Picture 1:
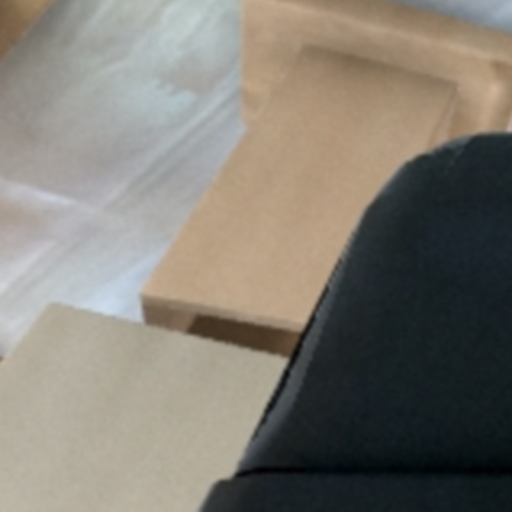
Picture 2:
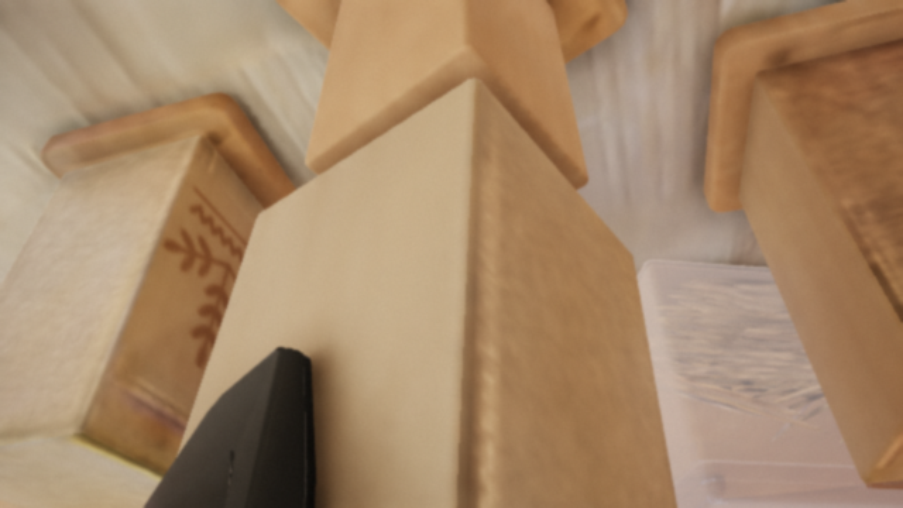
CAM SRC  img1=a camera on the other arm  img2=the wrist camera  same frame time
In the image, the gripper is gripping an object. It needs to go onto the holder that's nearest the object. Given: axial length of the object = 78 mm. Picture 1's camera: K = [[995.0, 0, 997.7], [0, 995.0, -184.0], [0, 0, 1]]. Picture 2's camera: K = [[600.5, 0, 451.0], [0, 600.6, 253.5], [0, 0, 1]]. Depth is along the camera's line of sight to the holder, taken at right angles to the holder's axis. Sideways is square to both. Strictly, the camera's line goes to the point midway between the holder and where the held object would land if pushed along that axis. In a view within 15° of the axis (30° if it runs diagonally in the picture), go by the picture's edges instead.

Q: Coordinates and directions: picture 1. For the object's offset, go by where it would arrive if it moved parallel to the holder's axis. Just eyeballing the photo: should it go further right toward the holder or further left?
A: It should go further right.
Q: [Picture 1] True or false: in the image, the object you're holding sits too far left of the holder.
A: True
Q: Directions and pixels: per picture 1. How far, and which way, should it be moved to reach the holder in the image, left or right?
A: 4 mm right
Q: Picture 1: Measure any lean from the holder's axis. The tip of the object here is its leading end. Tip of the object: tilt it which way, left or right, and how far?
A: 3° to the left
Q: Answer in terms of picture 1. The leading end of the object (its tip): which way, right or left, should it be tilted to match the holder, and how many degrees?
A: Left, 3°
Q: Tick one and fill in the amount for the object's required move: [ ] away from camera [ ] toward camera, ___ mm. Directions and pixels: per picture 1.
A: Toward camera, 8 mm
